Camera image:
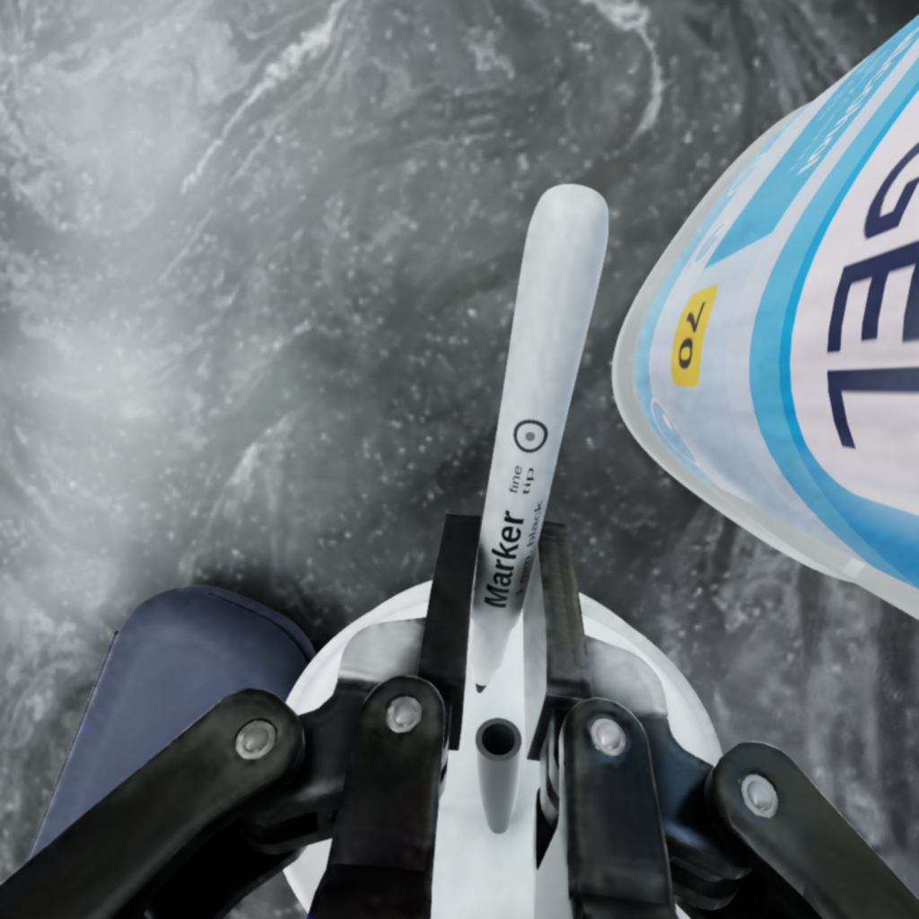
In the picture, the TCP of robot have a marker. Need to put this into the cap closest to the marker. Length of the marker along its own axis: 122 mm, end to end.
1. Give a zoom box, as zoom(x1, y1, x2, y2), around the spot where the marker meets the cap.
zoom(370, 590, 580, 800)
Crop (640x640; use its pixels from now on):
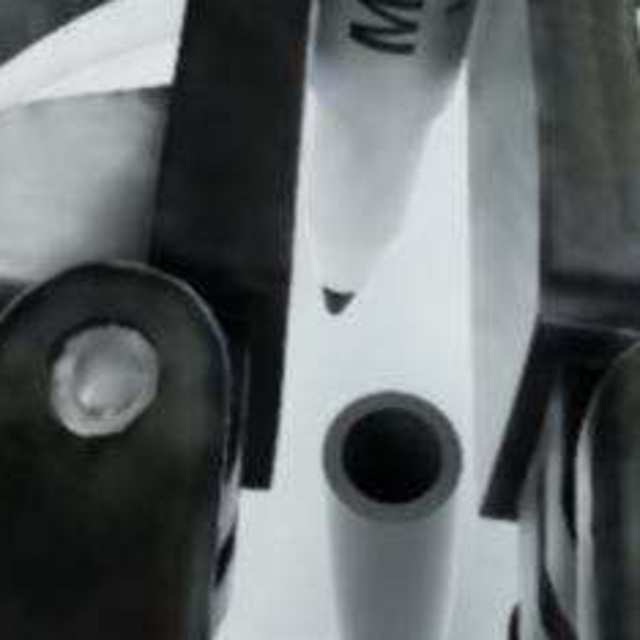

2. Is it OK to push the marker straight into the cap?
No. Tilt the marker's tail end 6° left and 7° away from the camera, pivoting on its leading end. Move the marker 5 mm right and 3 mm away from the camera. Then push it straight in.
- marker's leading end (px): [334, 309]
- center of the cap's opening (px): [392, 455]
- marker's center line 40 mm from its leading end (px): [390, 22]
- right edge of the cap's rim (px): [443, 455]
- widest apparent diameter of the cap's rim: 102 px
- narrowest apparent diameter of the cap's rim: 95 px
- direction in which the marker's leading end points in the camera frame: [-0.07, 0.74, 0.67]
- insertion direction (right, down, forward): [0.04, 0.82, 0.56]
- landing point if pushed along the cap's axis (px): [339, 490]
